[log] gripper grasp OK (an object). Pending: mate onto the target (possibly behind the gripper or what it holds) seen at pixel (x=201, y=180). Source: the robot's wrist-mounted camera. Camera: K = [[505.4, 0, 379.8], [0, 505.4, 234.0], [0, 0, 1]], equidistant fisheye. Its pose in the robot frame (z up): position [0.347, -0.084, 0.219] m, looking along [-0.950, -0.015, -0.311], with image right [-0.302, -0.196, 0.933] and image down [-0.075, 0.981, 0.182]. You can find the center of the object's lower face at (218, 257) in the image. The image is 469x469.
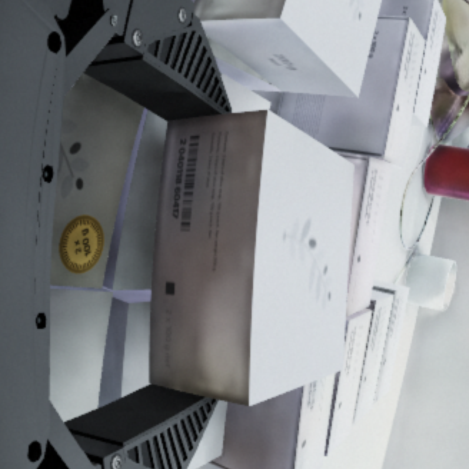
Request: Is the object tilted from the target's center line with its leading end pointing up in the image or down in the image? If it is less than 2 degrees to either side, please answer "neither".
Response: down
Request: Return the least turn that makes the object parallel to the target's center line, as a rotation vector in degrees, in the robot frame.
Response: [-9, 0, 0]
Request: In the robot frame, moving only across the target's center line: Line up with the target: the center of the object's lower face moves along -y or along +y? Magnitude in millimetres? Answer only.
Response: 33 mm -y
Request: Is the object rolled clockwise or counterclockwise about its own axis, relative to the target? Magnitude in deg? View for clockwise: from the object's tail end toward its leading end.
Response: 1 degree clockwise
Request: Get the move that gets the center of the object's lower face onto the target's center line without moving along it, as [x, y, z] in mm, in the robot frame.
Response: [3.9, -32.7, 0.0]
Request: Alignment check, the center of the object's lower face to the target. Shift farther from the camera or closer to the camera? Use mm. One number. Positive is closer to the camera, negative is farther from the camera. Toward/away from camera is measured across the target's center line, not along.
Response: 5
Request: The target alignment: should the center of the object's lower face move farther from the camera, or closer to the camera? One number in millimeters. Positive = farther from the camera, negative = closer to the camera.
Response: -5
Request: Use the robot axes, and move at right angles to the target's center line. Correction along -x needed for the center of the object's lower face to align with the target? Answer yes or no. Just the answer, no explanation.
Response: no
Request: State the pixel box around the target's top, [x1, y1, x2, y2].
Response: [111, 39, 271, 291]
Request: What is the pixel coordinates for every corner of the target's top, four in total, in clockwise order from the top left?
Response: (167, 39), (271, 102), (232, 288), (111, 291)
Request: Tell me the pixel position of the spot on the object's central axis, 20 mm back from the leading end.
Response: (255, 259)
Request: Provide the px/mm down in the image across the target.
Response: 2.2
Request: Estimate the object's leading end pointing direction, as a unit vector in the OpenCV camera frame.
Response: [-0.95, -0.02, 0.30]
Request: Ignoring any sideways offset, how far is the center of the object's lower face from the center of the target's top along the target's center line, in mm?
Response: 16 mm
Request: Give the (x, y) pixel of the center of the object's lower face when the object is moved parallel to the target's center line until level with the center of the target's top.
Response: (192, 250)
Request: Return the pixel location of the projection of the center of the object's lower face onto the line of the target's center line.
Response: (227, 185)
